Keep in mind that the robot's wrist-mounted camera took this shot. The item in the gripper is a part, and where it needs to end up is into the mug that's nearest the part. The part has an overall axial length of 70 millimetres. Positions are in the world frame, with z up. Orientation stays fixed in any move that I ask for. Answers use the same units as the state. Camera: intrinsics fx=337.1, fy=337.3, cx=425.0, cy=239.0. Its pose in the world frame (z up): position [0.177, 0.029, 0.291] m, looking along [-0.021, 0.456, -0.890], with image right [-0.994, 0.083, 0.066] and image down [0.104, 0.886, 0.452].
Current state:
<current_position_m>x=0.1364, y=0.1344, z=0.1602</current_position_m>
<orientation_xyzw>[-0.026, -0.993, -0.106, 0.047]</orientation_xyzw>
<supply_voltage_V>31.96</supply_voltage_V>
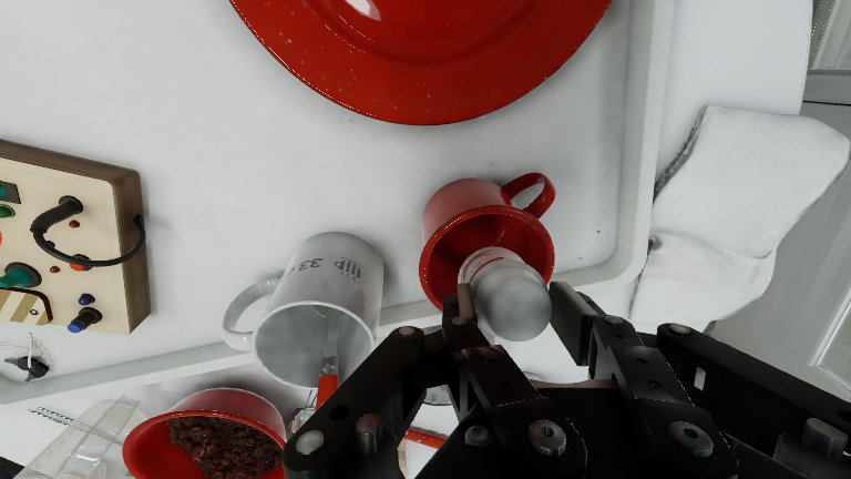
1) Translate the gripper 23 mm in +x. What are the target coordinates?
x=0.1594, y=0.1344, z=0.1602

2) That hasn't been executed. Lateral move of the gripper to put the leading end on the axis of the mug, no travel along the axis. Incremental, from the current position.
x=0.0006, y=0.0001, z=0.0000
